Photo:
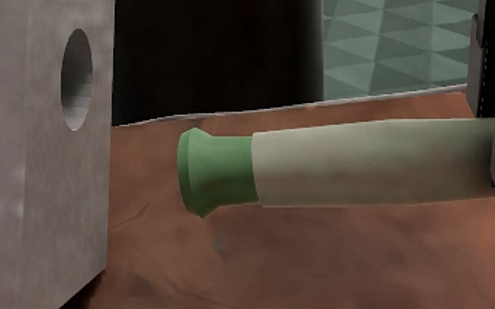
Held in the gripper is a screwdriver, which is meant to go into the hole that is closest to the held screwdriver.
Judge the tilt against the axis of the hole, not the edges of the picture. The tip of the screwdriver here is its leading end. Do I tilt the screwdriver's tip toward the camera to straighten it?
Yes.
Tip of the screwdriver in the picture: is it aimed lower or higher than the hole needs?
lower
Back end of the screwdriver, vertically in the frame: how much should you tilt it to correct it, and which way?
8°, down
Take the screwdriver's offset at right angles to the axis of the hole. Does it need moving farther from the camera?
Yes.
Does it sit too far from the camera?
No.
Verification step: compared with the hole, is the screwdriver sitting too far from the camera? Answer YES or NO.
NO
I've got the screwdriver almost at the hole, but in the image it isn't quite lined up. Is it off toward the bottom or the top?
bottom
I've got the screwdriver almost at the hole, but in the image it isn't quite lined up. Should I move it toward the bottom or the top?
top
